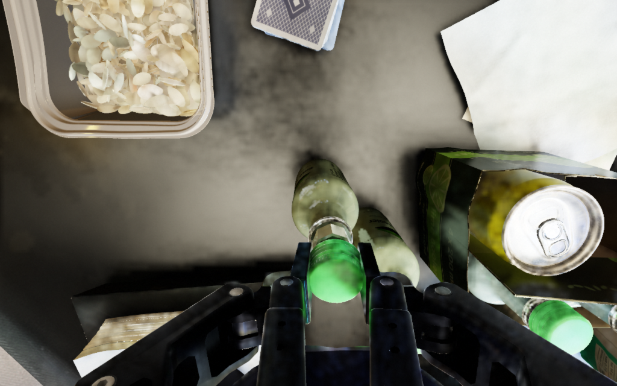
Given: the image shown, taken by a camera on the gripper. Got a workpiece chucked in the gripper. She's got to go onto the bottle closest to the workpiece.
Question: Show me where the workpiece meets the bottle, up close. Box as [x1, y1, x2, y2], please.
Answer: [270, 200, 370, 300]
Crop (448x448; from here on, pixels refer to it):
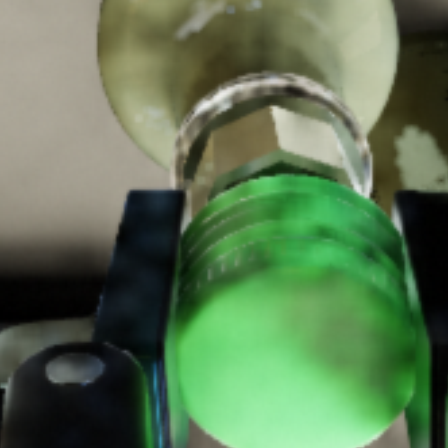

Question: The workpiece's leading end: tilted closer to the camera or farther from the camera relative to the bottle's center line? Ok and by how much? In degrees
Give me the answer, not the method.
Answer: 9.0° closer

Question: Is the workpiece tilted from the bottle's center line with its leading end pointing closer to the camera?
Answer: yes

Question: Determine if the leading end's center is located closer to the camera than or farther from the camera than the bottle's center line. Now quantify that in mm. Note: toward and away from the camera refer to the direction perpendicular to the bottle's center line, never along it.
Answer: 0.6 mm farther

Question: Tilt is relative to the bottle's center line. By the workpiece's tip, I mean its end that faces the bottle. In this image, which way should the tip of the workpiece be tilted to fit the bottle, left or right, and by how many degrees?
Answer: Left, 6.0 degrees

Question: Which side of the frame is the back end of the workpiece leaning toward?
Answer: Left
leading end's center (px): (290, 266)
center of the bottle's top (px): (283, 233)
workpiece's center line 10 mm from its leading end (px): (292, 325)
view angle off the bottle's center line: 25.8°
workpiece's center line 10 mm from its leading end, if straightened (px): (299, 310)
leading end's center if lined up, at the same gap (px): (289, 261)
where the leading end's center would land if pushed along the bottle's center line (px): (285, 237)
